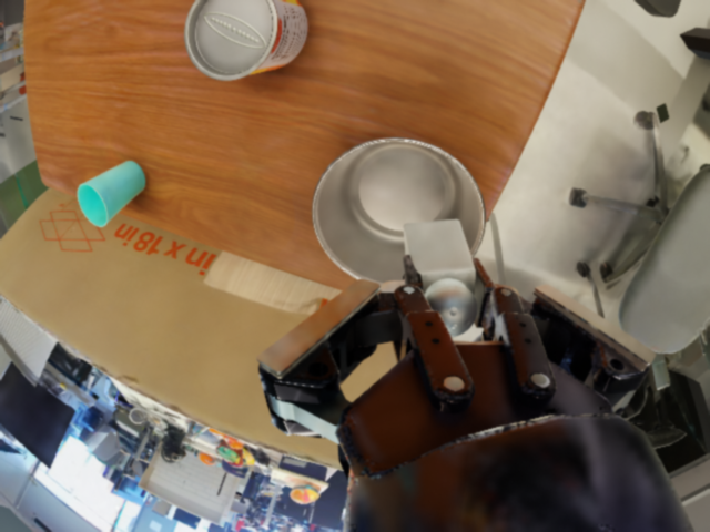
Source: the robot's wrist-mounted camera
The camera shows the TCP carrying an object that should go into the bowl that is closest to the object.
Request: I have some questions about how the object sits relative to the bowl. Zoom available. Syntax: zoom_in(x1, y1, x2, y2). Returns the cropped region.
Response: zoom_in(270, 0, 710, 440)
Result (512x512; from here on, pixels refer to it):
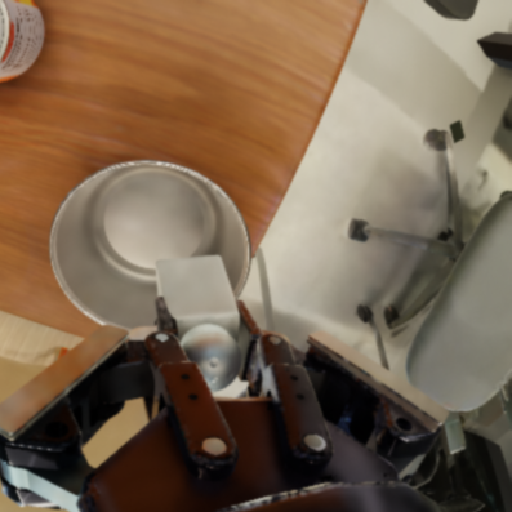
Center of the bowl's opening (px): [148, 261]
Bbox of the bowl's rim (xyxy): [52, 165, 247, 336]
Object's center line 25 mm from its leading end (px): [195, 308]
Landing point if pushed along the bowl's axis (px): [189, 272]
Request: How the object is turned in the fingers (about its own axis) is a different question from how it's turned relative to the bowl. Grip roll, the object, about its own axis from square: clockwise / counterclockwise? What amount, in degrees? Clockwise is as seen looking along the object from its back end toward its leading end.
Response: 7.8° counterclockwise
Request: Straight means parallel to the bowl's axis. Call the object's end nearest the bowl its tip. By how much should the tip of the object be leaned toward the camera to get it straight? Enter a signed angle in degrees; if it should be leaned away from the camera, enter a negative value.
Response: 8.6°
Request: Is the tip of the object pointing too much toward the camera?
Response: No
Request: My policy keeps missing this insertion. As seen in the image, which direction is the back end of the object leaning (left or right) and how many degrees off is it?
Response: Right, 6.0 degrees
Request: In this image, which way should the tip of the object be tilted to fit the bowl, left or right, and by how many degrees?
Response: Right, 6.0 degrees
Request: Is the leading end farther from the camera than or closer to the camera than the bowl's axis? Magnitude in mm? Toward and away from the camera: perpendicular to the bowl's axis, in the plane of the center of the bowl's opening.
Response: 5.3 mm farther
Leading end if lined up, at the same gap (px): [146, 275]
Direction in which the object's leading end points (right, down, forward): [0.09, -0.49, 0.87]
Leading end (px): [189, 286]
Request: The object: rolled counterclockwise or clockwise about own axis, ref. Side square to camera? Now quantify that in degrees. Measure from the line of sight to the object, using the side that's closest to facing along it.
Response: 12.5° clockwise
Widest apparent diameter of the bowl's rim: 195 px
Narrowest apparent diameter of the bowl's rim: 169 px
